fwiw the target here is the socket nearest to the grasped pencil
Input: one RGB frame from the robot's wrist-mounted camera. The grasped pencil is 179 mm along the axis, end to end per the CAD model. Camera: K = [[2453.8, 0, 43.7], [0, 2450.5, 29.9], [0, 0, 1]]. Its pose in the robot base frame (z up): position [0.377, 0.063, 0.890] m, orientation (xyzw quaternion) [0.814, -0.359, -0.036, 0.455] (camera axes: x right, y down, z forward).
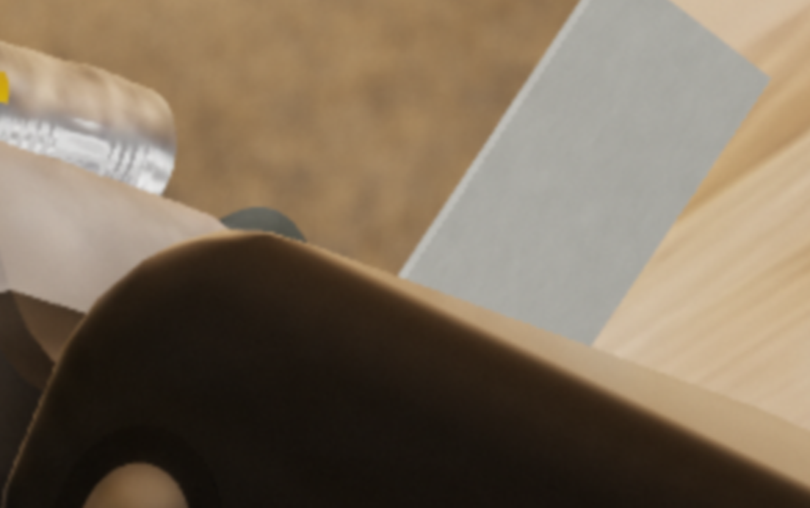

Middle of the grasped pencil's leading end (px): (125, 153)
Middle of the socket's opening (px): (245, 279)
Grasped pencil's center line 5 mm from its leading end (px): (65, 137)
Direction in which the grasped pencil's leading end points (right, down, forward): [0.66, 0.21, 0.73]
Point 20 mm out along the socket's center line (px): (67, 198)
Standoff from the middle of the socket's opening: 34.6 mm
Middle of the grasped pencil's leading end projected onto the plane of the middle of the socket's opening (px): (444, 309)
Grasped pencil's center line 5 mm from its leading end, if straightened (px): (68, 125)

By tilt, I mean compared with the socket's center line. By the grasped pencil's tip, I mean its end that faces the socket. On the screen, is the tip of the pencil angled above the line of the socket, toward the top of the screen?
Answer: Yes

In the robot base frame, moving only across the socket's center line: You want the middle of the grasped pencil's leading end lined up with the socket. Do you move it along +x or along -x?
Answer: -x

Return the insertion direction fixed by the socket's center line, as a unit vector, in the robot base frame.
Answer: [0.00, -1.00, 0.00]

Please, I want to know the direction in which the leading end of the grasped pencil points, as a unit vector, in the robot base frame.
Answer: [0.09, -0.99, -0.09]

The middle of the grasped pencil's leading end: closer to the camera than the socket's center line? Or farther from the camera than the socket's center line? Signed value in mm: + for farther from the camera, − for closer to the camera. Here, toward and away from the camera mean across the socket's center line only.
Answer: -15.6

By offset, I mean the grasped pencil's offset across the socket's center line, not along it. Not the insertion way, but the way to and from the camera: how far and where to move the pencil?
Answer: 15.6 mm farther from the camera
